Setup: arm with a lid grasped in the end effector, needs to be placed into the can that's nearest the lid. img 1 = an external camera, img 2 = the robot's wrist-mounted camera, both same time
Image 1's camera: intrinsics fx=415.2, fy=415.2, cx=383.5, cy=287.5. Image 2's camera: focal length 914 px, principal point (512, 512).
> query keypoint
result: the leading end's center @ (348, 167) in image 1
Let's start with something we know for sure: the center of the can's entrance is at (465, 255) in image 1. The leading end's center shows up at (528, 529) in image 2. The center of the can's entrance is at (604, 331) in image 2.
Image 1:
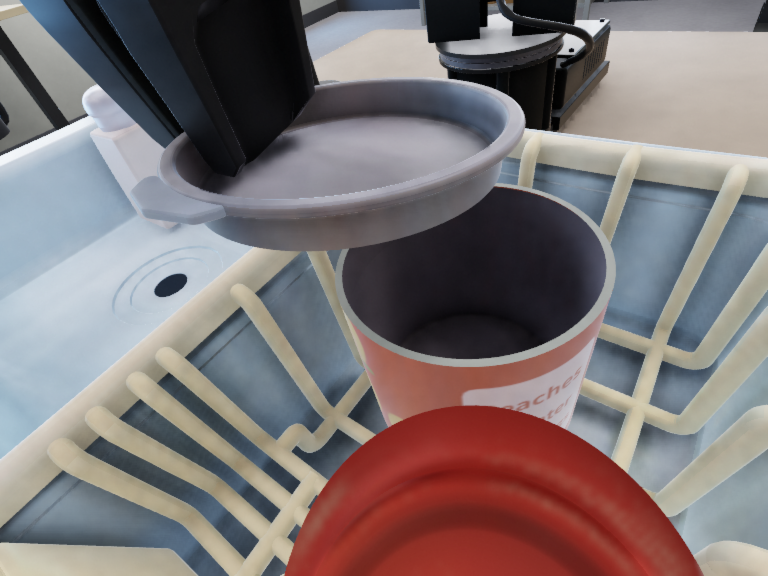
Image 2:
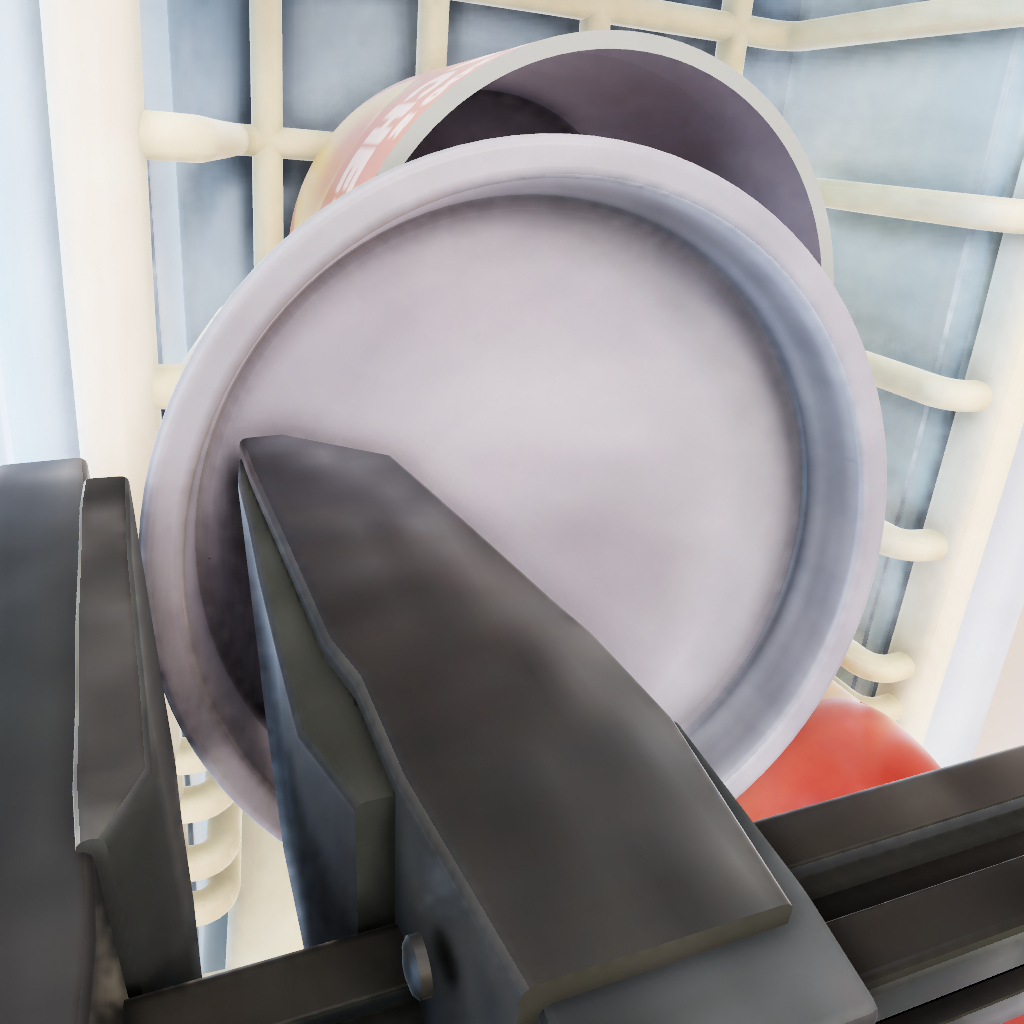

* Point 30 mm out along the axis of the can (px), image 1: (460, 133)
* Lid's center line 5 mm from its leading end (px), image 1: (343, 142)
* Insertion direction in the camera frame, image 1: [0.17, 0.70, 0.69]
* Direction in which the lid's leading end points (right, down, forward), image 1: [0.10, 0.77, 0.63]
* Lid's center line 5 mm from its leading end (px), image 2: (548, 545)
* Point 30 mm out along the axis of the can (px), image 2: (741, 398)
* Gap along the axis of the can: 26.8 mm
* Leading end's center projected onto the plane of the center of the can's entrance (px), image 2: (450, 440)
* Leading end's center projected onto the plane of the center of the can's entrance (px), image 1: (373, 267)
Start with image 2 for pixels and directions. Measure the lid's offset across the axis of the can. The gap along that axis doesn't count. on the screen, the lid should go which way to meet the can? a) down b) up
b
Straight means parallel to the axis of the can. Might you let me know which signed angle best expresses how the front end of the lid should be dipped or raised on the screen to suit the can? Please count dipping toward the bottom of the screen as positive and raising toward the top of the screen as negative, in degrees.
-7°
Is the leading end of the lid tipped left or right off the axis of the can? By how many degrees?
0°
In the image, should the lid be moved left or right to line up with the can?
Right
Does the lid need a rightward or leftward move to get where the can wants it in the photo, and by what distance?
Rightward, 19.1 mm
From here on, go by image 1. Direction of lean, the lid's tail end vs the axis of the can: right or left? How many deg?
Right, 4°
